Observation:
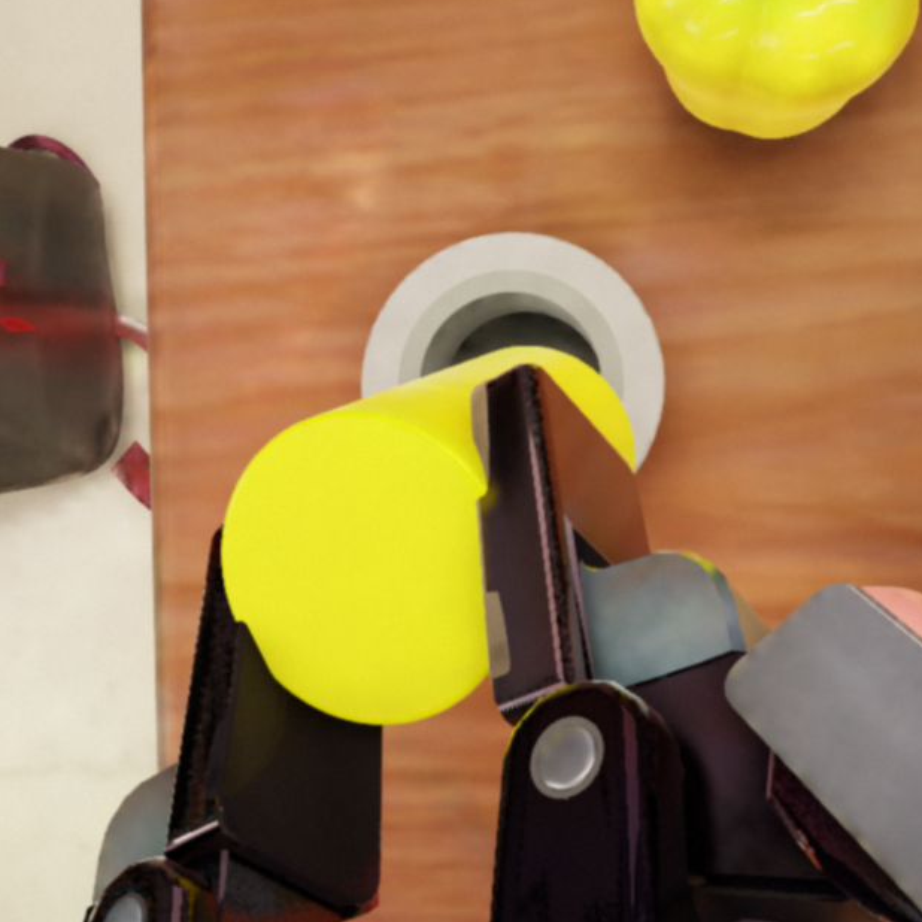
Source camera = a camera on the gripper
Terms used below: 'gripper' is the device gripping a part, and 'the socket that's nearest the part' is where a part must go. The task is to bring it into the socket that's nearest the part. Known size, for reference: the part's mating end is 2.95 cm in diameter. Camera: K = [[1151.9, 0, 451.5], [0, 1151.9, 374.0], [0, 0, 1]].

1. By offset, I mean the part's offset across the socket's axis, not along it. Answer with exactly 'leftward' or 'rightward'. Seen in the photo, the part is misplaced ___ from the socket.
rightward
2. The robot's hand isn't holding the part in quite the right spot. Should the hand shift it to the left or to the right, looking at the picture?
It should shift it to the left.
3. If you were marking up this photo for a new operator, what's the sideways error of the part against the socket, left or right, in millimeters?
Right, 6 mm
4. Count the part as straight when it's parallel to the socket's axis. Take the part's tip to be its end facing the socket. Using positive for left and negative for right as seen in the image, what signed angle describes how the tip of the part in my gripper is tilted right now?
-10°
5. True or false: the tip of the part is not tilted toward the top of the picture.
False
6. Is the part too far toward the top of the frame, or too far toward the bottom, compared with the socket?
Too far toward the bottom
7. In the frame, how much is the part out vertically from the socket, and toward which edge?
12 mm, toward the bottom edge
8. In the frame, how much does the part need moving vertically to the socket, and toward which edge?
12 mm, toward the top edge
